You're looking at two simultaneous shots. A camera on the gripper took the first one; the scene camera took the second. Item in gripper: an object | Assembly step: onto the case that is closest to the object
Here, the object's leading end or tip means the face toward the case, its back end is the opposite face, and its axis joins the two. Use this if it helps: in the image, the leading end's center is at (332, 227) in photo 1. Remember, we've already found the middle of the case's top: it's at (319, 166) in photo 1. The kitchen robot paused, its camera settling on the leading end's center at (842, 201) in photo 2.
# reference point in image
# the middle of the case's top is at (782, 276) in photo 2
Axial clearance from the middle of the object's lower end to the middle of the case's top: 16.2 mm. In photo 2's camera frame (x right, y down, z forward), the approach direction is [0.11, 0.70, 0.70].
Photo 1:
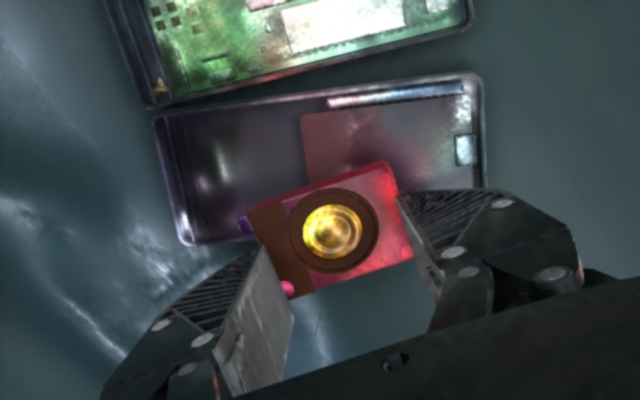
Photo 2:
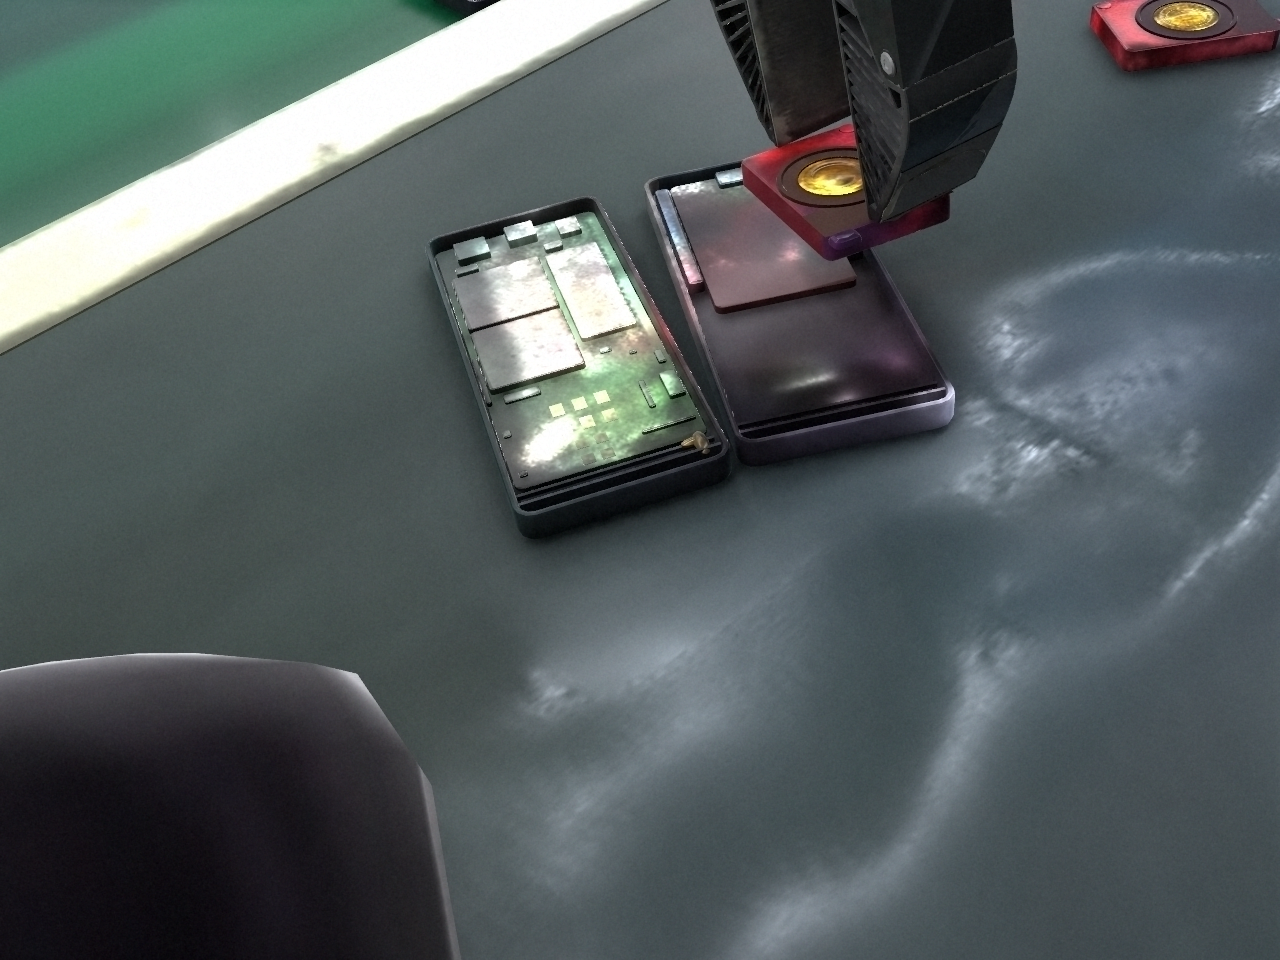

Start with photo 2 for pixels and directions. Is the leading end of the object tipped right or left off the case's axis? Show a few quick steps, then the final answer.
Leading end at (842, 201)
10 mm back along its center line: (840, 164)
If it were straight, that would be at (842, 165)
The difference has a component of 2.1 px left
At about 4.26 px/mm, that's 2.1 / 4.26 = 0.5 mm
Its back end leans asin(0.5 / 10) = 3° that way, so its leading end points right
Final answer: Right

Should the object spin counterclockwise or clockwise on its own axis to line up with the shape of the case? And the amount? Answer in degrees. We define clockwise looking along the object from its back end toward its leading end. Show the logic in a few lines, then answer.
Across its leading end, its midline runs from (782, 222) to (902, 180)
Matched to the case, that would run from (777, 216) to (907, 186)
So it's rolled about 12° counterclockwise
Final answer: Clockwise, 12 degrees

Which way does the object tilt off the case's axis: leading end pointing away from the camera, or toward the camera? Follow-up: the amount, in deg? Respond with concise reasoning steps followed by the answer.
If it were straight, the object would be seen about 56° from end-on
It's seen about 61° from end-on
Its back end leans 61 - 56 = 5° away from the camera, so its leading end points toward the camera
Final answer: Toward, 5 degrees

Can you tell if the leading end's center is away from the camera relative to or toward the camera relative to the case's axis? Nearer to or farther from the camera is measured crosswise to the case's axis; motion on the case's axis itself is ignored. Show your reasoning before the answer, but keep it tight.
Photo 2: leading end at (842, 201), case at (782, 276)
Photo 1: leading end at (332, 227), case at (319, 166)
Let g be the gap along the axis, d the offset away from photo 2's camera, and s the offset to the right in photo 2
s ≈ 15.2 mm
In photo 2 it looks 17.1 mm out along the axis: 0.8 g + 0.6 d - 0.02 s = 17.1
In photo 1 it looks 8.9 mm across the axis (right is positive): 0.99 d + 0.1 s = 8.9
Solving: g = 16.2 mm, d = 7.5 mm
Final answer: Away

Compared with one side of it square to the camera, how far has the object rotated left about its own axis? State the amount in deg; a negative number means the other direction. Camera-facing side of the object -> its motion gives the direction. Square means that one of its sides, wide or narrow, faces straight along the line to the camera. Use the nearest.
-27

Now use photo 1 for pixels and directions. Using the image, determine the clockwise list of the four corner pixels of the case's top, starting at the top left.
(146, 114), (483, 69), (489, 217), (180, 248)

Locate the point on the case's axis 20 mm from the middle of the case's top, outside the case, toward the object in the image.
(315, 184)

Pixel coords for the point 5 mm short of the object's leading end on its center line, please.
(333, 233)

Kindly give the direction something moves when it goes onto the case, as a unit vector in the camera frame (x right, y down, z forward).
[0.07, -0.34, 0.94]

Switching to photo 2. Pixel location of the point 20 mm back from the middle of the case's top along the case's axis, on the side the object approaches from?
(779, 208)

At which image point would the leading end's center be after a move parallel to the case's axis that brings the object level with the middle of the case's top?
(842, 255)

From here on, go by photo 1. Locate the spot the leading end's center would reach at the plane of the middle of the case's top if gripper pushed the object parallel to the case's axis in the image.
(334, 210)

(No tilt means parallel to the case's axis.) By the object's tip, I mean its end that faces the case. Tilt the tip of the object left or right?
Right
